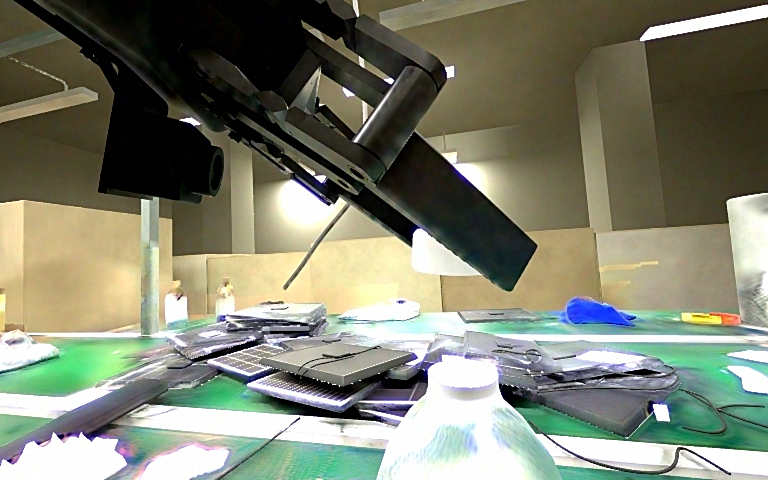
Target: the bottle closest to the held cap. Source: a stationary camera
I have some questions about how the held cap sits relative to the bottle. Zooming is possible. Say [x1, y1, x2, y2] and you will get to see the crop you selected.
[360, 200, 570, 410]
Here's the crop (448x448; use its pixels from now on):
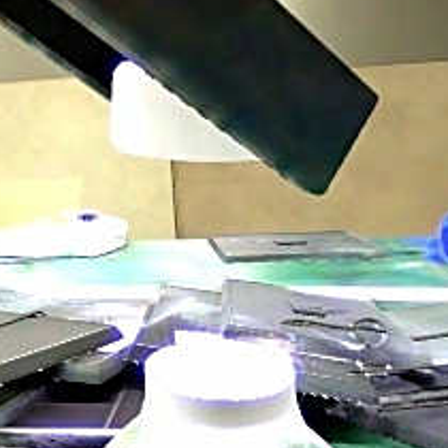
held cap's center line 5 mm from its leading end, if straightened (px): x=196, y=121
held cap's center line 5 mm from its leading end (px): x=198, y=121
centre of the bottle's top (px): x=217, y=367

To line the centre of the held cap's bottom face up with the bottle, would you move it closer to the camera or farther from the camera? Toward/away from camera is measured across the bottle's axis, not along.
farther
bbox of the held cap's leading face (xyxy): [112, 132, 290, 162]

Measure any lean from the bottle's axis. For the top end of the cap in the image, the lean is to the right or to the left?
right
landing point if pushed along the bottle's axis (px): x=214, y=374
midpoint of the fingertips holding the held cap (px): x=259, y=124
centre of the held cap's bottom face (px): x=198, y=145
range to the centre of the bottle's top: 14.6 cm
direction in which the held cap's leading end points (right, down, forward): [0.01, 1.00, 0.07]
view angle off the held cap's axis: 80.5 degrees

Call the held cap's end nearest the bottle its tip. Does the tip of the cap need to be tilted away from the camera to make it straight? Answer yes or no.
no

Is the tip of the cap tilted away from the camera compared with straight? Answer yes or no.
yes
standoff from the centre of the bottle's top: 46 mm
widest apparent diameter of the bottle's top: 151 px
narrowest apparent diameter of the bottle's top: 57 px
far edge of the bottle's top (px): x=215, y=341
